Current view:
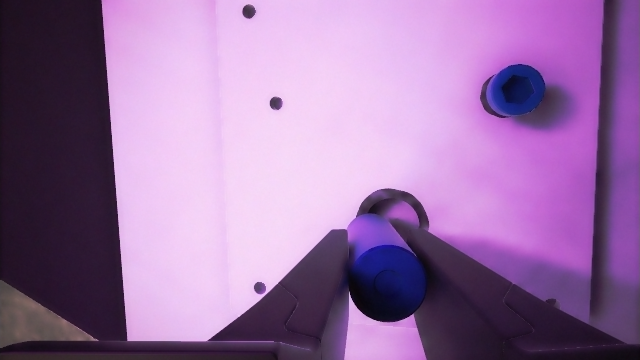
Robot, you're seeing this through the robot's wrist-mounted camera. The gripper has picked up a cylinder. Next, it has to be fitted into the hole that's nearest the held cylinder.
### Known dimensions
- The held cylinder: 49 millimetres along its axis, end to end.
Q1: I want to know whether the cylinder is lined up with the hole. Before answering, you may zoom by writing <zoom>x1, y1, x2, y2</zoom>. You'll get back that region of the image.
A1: <zoom>260, 150, 430, 320</zoom>
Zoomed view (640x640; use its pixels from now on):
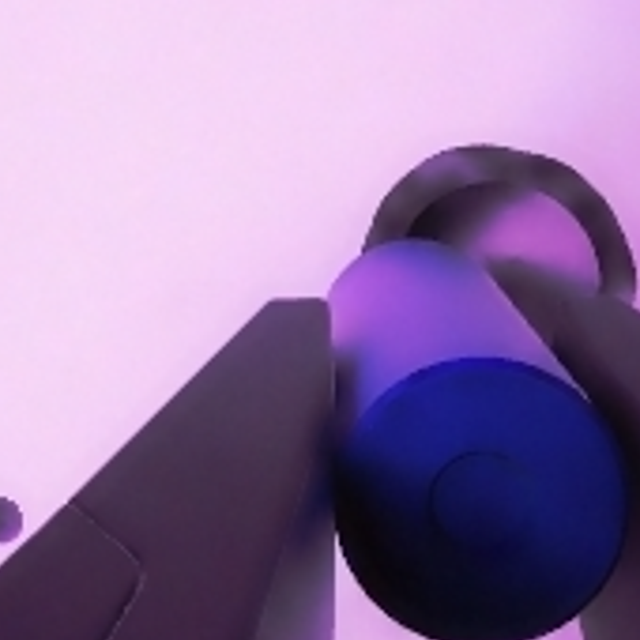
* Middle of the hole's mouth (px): (495, 282)
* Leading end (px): (413, 332)
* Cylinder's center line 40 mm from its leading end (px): (464, 460)
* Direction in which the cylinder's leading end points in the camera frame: [0.04, -0.05, 1.00]
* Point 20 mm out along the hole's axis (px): (478, 342)
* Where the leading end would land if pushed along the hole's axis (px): (415, 327)

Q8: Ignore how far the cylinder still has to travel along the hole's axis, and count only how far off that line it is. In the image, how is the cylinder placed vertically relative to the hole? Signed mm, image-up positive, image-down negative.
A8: -4.2 mm

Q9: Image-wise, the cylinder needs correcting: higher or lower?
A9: Higher

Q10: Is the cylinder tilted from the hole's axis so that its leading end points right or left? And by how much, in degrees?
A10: Left, 10°

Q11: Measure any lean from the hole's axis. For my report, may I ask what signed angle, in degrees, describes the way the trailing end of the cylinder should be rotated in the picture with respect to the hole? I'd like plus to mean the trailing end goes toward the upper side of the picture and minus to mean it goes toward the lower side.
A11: -4°

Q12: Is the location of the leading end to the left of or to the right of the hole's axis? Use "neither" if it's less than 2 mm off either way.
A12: Left

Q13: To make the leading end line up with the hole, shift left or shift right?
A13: Right
